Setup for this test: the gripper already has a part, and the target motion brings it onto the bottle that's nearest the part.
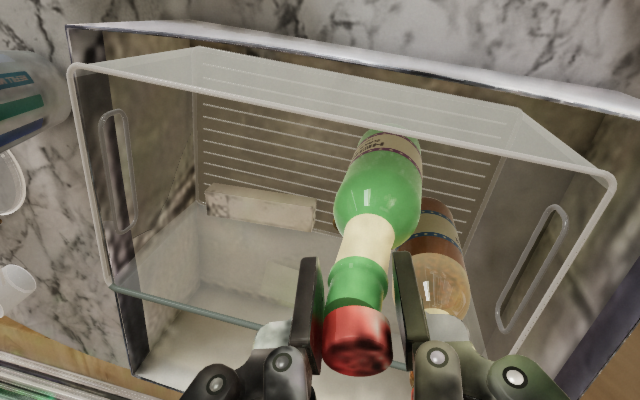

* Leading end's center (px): (356, 326)
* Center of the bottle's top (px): (351, 319)
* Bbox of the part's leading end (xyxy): [323, 305, 390, 345]
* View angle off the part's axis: 56 degrees
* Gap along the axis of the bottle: 3 mm
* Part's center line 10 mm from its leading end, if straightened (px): (353, 348)
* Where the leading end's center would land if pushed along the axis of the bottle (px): (357, 320)

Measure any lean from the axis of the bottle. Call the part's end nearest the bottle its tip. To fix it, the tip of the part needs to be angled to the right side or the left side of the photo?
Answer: It needs to be angled to the right side.

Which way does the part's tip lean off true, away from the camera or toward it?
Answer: Toward

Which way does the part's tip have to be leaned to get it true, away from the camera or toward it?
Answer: Away

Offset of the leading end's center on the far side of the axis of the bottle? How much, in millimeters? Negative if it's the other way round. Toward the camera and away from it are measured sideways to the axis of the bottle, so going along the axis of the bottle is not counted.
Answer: 0
